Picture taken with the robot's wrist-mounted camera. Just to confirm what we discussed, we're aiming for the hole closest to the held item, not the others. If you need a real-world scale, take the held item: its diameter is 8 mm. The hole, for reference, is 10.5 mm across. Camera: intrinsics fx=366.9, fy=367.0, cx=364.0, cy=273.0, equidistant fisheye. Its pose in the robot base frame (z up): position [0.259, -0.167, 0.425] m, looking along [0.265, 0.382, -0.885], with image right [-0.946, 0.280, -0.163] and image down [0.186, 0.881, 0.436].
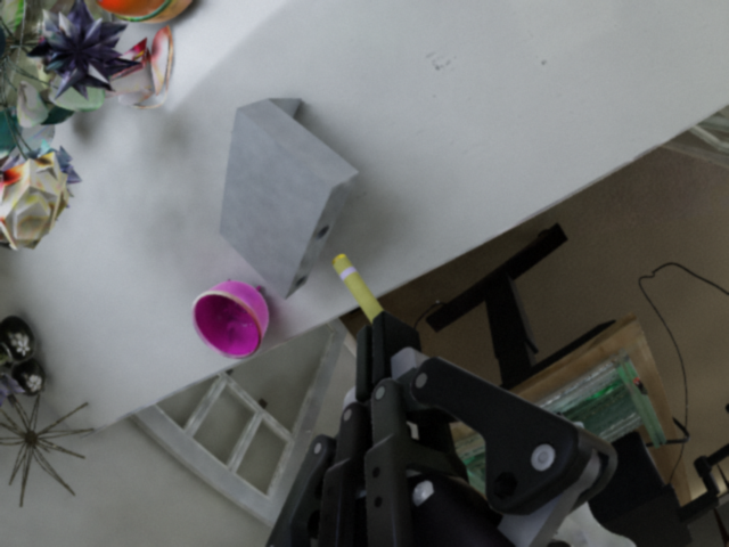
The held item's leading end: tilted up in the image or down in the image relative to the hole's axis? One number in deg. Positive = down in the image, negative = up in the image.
-12

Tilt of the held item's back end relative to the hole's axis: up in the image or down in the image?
down

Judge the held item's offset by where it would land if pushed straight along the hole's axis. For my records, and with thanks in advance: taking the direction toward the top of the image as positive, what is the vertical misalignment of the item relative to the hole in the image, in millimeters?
-3.8 mm

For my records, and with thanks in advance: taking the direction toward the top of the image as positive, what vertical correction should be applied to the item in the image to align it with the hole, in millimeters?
+3.8 mm

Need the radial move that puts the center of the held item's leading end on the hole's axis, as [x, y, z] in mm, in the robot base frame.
[-3.3, -2.4, -0.4]

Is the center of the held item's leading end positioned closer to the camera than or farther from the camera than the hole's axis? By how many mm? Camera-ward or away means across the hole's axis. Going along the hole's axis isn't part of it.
farther, 1.5 mm

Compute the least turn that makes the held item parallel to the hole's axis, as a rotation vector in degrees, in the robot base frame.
[-12, -11, 5]

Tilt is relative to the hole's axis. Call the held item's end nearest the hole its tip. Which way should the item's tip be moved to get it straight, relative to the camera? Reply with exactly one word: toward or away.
toward
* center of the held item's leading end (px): (338, 258)
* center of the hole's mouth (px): (322, 233)
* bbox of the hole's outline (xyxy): [314, 225, 329, 241]
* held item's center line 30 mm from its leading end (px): (372, 309)
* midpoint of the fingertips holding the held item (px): (388, 332)
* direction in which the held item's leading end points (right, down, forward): [-0.55, -0.78, 0.31]
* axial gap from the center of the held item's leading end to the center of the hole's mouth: 14.0 mm
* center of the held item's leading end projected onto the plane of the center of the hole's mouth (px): (317, 239)
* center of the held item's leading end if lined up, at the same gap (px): (342, 252)
